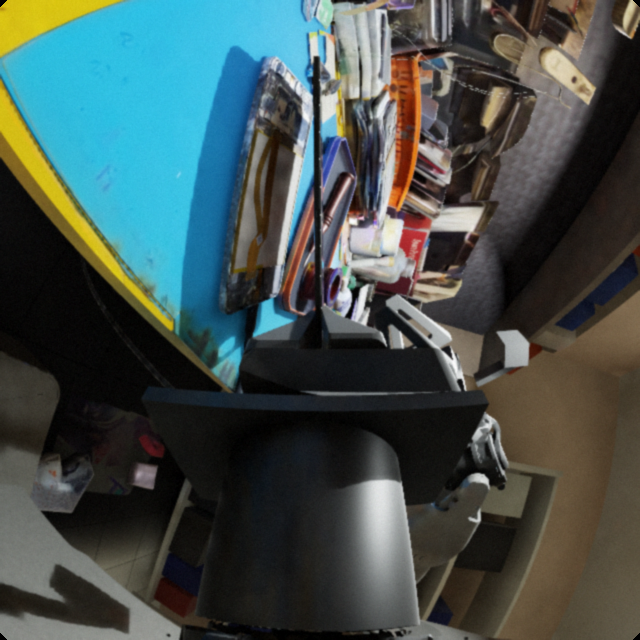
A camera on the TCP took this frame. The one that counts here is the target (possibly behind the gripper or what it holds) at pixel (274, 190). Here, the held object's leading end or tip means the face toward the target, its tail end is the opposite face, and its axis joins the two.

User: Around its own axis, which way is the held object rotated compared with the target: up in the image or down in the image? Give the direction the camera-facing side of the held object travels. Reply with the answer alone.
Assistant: down

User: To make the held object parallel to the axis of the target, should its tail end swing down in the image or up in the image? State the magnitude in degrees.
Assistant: 10.1° down

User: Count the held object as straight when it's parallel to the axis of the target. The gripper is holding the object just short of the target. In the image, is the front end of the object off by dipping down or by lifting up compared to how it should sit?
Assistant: down

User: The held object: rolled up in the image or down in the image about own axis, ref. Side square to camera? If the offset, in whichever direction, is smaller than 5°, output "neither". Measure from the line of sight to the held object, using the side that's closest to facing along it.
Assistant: neither

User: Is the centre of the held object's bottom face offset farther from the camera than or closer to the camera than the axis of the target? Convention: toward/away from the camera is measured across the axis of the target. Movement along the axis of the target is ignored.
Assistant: closer

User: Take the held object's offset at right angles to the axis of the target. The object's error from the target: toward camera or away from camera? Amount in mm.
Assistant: Toward camera, 9.5 mm.

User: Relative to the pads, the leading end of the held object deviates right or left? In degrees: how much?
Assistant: Hard to tell from this view: probably between 102.0° left and 69.0° left. A closer look or another angle would help.

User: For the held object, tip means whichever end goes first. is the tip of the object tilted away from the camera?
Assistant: no

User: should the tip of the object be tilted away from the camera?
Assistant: yes
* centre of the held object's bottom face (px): [315, 206]
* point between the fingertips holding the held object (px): [319, 317]
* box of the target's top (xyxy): [223, 50, 317, 323]
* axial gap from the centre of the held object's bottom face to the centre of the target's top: 0.0334 m
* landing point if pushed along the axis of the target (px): [266, 198]
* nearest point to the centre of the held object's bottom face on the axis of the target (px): [322, 197]
